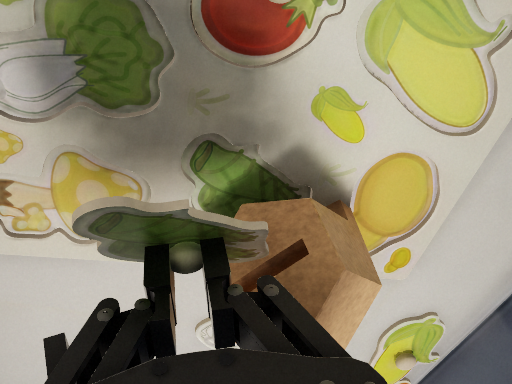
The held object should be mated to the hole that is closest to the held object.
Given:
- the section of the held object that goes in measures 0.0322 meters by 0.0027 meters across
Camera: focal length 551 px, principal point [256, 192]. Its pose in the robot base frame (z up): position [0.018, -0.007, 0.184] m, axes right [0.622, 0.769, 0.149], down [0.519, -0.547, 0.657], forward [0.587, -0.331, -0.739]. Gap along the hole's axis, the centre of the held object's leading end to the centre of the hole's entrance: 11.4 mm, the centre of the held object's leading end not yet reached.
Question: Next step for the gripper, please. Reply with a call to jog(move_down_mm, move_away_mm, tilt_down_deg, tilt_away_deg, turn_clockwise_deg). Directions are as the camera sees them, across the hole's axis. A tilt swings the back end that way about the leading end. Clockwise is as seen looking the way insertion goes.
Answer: jog(4.2, 2.1, -4, 0, -16)

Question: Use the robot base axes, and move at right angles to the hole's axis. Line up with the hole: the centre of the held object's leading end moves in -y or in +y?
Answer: -y

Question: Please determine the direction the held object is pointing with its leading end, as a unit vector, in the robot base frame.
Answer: [0.94, 0.04, -0.35]

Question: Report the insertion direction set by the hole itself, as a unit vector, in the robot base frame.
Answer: [0.95, 0.00, -0.30]

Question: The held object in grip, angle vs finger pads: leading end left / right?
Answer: right

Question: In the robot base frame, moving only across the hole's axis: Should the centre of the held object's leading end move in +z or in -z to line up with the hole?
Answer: +z
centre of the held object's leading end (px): [259, 255]
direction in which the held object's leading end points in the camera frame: [0.56, 0.23, 0.79]
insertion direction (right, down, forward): [0.55, 0.30, 0.78]
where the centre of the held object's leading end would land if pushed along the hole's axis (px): [275, 261]
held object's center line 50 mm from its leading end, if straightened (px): [169, 221]
